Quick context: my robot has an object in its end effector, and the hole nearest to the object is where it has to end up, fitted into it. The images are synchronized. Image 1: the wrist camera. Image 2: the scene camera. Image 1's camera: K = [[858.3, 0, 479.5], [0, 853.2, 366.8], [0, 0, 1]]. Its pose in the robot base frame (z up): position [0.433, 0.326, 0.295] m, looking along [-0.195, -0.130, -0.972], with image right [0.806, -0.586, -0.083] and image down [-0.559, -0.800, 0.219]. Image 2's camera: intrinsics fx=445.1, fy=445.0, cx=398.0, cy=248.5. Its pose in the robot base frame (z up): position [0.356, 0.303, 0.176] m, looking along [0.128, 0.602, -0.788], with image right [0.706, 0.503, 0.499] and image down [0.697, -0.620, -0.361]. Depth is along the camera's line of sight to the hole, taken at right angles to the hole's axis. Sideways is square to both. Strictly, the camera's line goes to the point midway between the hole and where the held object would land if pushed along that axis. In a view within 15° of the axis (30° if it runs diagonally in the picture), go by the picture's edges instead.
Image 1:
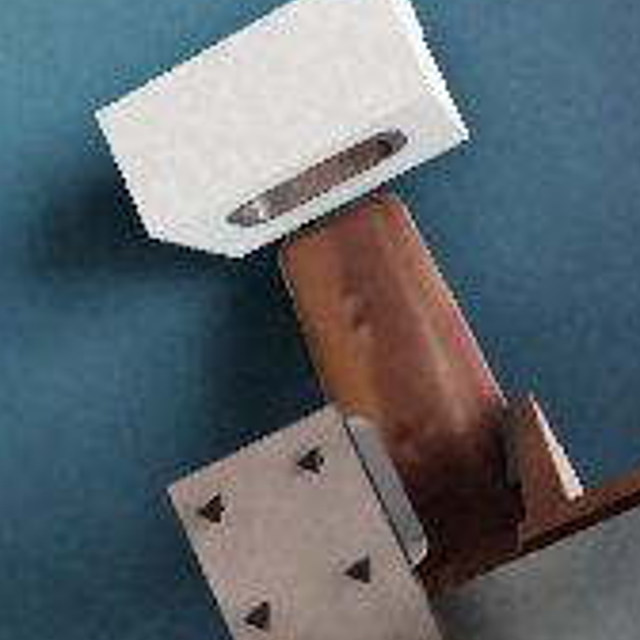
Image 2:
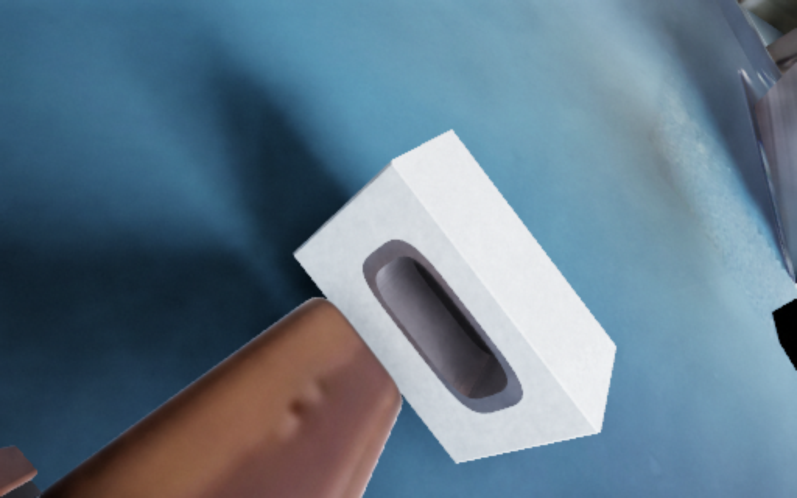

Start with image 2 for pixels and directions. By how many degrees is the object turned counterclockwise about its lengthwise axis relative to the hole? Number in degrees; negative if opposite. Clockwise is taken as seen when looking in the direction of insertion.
-2
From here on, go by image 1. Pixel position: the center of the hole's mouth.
[317, 180]
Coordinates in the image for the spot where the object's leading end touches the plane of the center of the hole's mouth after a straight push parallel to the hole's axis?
[332, 209]
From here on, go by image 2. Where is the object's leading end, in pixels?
[353, 351]
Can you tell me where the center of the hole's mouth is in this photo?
[439, 330]
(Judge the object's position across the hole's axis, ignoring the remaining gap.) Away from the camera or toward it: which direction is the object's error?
Away from the camera.
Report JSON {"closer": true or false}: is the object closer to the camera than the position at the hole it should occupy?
{"closer": false}
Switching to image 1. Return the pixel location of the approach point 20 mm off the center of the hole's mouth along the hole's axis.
[353, 257]
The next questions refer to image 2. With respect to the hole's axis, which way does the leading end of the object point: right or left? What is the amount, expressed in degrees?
Left, 4°
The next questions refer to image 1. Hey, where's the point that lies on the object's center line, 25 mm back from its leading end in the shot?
[371, 302]
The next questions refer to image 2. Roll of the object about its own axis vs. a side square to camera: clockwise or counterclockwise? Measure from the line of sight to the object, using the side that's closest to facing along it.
Clockwise
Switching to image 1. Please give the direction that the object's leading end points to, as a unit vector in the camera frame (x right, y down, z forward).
[-0.39, -0.88, 0.26]
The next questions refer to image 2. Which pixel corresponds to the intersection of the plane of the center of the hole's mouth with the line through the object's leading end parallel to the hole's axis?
[360, 344]
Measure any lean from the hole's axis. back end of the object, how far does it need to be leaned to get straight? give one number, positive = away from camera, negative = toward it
+11°
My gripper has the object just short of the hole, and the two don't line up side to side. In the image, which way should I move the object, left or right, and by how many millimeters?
Right, 12.1 mm
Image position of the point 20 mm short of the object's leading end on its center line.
[314, 400]
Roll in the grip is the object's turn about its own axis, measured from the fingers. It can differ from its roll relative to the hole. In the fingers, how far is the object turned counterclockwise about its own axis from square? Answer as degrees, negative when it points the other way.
-2
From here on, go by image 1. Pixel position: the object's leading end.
[337, 220]
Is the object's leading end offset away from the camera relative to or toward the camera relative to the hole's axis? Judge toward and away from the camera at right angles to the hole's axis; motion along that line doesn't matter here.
Away
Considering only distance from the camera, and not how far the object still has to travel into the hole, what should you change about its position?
Move it closer to the camera
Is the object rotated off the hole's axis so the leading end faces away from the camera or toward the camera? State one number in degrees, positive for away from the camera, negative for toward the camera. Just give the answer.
+12
